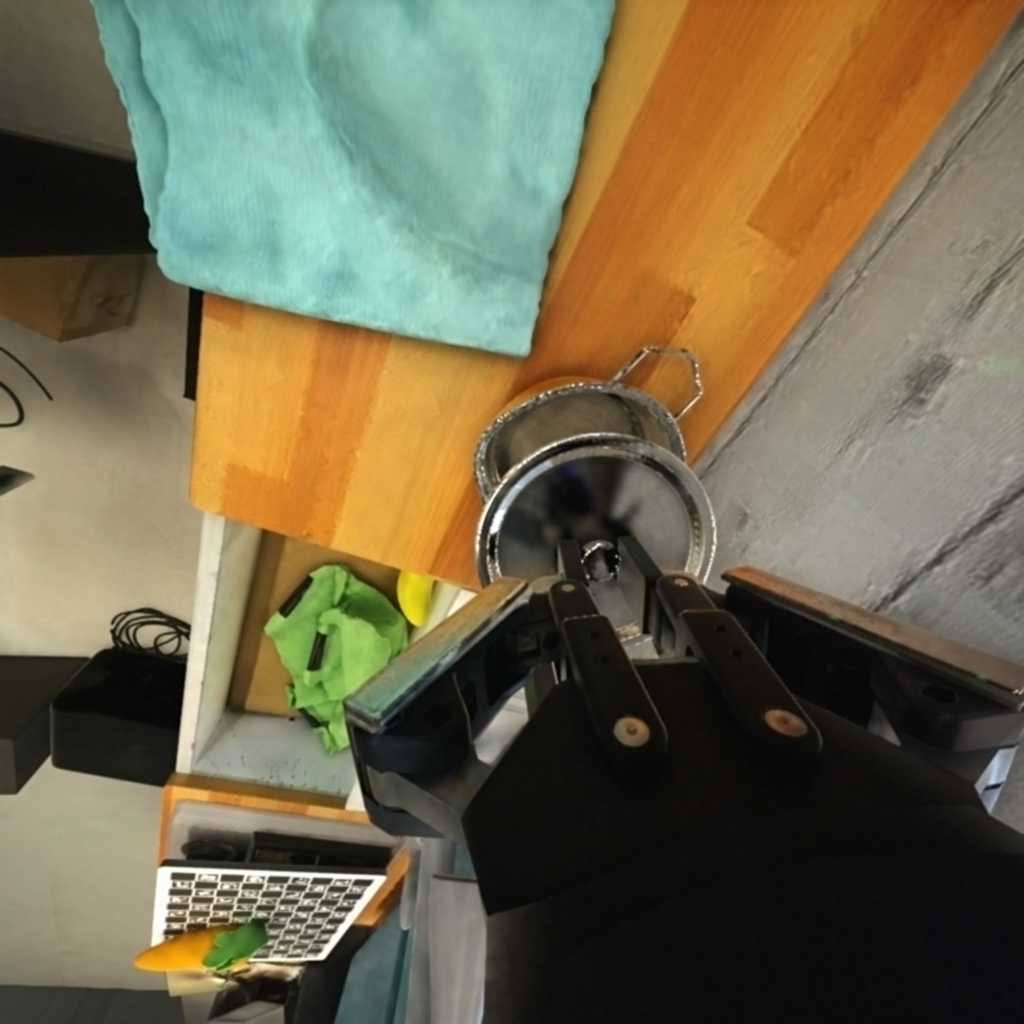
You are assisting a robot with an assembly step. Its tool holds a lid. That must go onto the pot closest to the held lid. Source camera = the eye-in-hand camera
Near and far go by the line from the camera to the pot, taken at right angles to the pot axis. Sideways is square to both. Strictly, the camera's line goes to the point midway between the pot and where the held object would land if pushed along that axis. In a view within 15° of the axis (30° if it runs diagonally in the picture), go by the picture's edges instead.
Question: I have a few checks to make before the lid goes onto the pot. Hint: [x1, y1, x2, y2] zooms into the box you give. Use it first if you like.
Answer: [400, 270, 810, 680]
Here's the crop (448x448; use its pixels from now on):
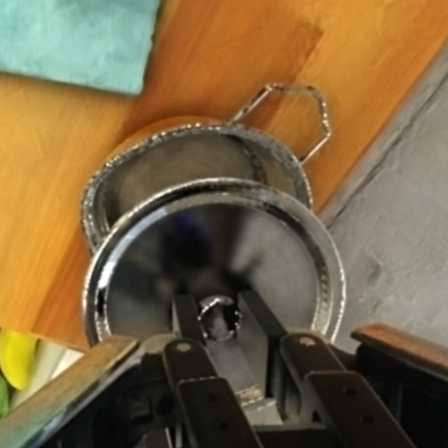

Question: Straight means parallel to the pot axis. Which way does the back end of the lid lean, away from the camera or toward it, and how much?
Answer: Toward the camera, 13 degrees.

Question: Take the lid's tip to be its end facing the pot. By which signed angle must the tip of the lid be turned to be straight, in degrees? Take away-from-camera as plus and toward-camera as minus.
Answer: -13°

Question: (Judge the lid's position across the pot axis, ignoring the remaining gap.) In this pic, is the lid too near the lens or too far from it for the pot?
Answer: Too far

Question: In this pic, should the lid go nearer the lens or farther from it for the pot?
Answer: Nearer

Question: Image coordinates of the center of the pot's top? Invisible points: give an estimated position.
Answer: (196, 233)

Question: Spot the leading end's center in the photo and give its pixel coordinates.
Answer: (211, 306)

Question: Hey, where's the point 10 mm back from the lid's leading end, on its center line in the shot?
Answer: (216, 317)

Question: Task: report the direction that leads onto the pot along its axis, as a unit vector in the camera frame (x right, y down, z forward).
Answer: [-0.05, -0.53, 0.84]

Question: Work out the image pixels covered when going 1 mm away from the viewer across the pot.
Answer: 2.0

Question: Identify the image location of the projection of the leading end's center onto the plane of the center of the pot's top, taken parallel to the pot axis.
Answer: (193, 256)

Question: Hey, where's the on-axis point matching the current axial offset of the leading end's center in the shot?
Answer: (215, 281)
